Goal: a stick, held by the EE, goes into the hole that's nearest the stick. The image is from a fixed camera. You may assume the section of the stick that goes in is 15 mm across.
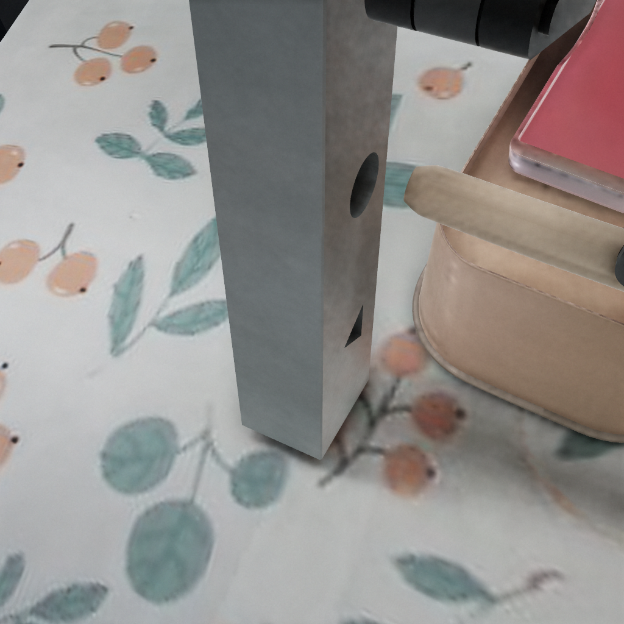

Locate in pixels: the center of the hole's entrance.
(364, 185)
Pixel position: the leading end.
(410, 184)
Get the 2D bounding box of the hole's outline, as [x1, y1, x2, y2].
[349, 152, 378, 218]
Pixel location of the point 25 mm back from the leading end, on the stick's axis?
(498, 214)
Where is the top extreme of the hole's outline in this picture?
(375, 152)
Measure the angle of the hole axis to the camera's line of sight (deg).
72
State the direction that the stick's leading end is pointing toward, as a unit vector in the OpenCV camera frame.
[-0.90, -0.37, 0.23]
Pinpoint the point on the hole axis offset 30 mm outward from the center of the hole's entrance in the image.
(467, 218)
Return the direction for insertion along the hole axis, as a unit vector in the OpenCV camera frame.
[-0.89, -0.34, 0.31]
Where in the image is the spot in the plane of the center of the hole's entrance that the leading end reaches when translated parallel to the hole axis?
(370, 171)
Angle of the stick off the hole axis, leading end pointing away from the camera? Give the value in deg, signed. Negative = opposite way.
-5
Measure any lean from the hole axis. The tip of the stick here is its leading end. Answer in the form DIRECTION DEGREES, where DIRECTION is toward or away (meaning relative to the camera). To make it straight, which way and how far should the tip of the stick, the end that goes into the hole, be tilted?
away 5
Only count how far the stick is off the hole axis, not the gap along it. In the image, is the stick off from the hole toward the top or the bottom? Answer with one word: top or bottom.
top
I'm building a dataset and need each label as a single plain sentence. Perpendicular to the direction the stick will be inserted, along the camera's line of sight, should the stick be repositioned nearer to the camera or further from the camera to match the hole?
It should be repositioned nearer to the camera.
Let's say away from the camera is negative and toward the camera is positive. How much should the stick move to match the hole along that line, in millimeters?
+1.6 mm
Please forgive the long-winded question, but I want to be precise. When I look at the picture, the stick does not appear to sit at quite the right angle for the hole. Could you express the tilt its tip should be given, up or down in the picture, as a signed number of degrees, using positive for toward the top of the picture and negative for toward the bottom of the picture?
-2°
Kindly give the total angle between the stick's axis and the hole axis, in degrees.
5
